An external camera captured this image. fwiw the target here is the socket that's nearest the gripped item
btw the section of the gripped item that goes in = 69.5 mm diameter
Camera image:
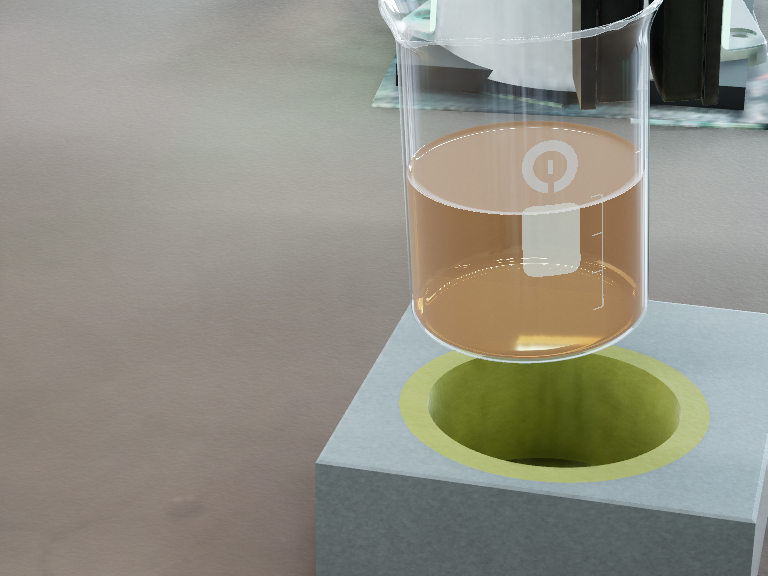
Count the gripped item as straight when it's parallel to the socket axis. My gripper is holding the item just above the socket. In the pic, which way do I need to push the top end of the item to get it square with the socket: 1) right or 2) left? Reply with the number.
1
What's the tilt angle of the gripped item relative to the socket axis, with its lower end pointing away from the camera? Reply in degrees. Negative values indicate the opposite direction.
2.3
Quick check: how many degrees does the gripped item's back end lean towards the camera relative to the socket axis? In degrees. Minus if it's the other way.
2.3
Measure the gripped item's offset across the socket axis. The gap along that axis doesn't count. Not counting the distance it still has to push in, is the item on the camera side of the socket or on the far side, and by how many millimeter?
On the far side, 2.3 mm.
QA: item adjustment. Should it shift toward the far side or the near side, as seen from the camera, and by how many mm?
Near side, 2.3 mm
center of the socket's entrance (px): [554, 404]
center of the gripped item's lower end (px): [529, 312]
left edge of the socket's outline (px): [427, 398]
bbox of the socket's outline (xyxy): [427, 348, 680, 467]
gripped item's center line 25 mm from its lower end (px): [527, 235]
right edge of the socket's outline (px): [681, 411]
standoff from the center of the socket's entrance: 28.9 mm
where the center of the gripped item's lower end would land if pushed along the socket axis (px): [526, 399]
